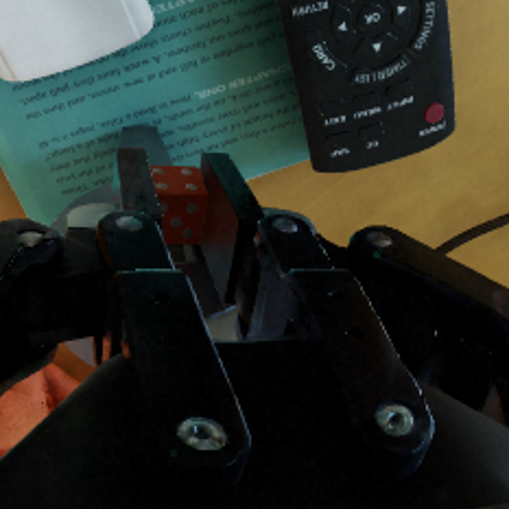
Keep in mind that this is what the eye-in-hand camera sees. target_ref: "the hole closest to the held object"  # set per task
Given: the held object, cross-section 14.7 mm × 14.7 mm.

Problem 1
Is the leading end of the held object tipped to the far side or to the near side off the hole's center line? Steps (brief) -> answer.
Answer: Leading end at x=167, y=228
10 mm back along its center line: x=172, y=195
If it were straight, that would be at x=169, y=197
The difference has a component of 2.3 px to the far side
At about 2.39 px/mm, that's 2.3 / 2.39 = 1.0 mm
Its rear end leans asin(1.0 / 10) = 6° that way, so its leading end points to the near side
So: near side
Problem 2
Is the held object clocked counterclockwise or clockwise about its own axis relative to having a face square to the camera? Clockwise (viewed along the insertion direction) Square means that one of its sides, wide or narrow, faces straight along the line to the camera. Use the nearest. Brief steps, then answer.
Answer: Across its leading end, its midline runs from x=139, y=228 to x=195, y=229
Square to the camera, that would run from x=139, y=224 to x=195, y=232
So it's rolled about 13° counterclockwise
So: counterclockwise
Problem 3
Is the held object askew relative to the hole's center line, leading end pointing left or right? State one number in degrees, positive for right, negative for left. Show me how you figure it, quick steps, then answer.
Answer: Leading end at x=167, y=228
10 mm back along its center line: x=172, y=195
If it were straight, that would be at x=169, y=197
The difference has a component of 2.7 px right
At about 4.03 px/mm, that's 2.7 / 4.03 = 0.7 mm
Its rear end leans asin(0.7 / 10) = 4° that way, so its leading end points left
So: -4
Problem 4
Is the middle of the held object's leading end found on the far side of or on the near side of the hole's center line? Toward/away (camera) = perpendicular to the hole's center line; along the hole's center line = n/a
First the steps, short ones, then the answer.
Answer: Leading end at x=167, y=228, hole at x=158, y=241
Gap along the axis ≈ 2.8 mm
Pushed straight in, it lands at x=166, y=237
Its miss has a component of 4.5 px to the far side
Scale that way ≈ 2.49 px/mm
Offset = 4.5 / 2.49 = 1.8 mm
So: far side
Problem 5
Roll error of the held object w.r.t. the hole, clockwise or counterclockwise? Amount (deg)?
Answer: 1° counterclockwise
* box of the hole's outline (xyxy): [125, 220, 194, 263]
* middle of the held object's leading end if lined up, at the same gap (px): x=159, y=232
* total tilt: 7°
